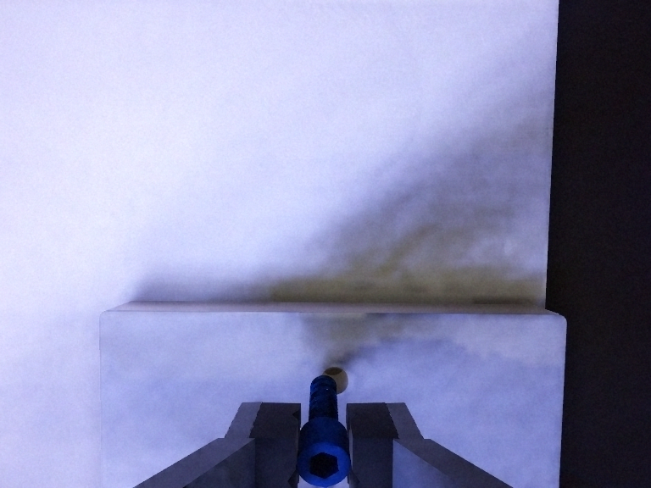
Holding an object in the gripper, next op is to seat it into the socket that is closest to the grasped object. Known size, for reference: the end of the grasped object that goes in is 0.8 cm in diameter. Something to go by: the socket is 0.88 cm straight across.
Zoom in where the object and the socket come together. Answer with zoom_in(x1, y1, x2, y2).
zoom_in(260, 340, 400, 480)
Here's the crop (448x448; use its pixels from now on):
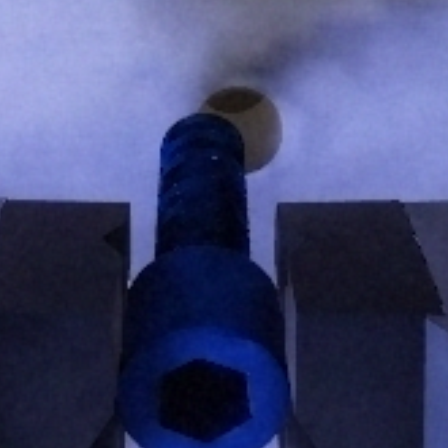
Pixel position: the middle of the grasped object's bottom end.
[202, 145]
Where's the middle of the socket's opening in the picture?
[238, 131]
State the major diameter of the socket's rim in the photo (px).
89 px
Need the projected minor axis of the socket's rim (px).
85 px
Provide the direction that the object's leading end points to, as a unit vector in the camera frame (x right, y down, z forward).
[-0.01, -0.22, 0.98]
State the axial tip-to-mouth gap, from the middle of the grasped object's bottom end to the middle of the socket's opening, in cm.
0.4 cm
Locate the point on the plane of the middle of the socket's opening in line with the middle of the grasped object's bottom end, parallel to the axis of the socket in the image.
[201, 128]
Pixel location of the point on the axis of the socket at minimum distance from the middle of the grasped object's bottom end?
[239, 148]
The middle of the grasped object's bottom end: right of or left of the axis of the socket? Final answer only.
Left
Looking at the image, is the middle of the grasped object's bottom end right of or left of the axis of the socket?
Left
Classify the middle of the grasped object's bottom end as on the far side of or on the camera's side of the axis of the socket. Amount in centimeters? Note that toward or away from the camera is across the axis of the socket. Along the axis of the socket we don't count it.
Camera's side, 0.1 cm
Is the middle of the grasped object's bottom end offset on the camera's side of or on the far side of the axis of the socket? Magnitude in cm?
Camera's side, 0.1 cm
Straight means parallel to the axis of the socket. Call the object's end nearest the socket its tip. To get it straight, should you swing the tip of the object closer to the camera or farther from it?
farther
